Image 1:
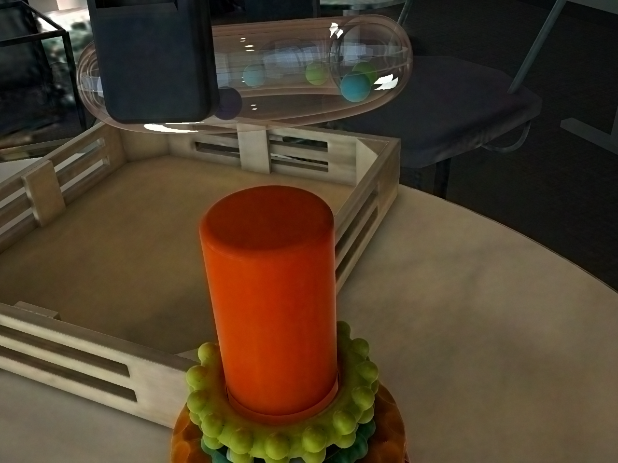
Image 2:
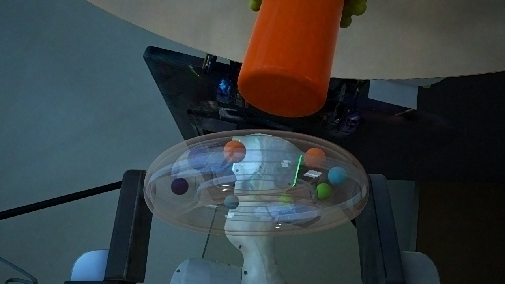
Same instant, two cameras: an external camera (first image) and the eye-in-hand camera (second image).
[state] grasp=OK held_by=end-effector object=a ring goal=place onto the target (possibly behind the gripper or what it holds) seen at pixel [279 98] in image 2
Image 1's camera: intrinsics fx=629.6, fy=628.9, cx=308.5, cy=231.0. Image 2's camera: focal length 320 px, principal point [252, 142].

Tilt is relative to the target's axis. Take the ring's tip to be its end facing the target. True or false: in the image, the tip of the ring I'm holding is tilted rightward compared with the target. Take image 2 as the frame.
False

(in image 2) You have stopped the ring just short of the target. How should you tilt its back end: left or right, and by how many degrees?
Left, 14°

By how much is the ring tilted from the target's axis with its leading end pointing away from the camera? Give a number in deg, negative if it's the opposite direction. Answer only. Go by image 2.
5

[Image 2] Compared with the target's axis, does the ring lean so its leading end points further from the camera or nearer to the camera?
Further

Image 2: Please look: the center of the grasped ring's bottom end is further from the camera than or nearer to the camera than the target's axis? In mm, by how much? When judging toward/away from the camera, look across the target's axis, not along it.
Nearer, 0.2 mm

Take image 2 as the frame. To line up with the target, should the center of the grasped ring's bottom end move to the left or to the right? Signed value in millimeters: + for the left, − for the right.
-2.3

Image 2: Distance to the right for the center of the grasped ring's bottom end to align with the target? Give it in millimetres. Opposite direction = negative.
2.3
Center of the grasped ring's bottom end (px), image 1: [252, 110]
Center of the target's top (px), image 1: [266, 213]
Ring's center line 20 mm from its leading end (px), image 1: [244, 30]
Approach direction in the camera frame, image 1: [0.05, 0.83, 0.55]
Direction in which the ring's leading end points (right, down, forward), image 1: [0.07, 0.94, 0.32]
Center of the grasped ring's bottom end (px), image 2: [255, 168]
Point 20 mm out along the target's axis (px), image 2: [268, 139]
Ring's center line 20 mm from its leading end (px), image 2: [256, 218]
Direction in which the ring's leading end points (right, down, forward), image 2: [0.00, -0.90, 0.43]
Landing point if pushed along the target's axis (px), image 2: [274, 97]
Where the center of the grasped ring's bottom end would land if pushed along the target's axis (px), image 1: [263, 218]
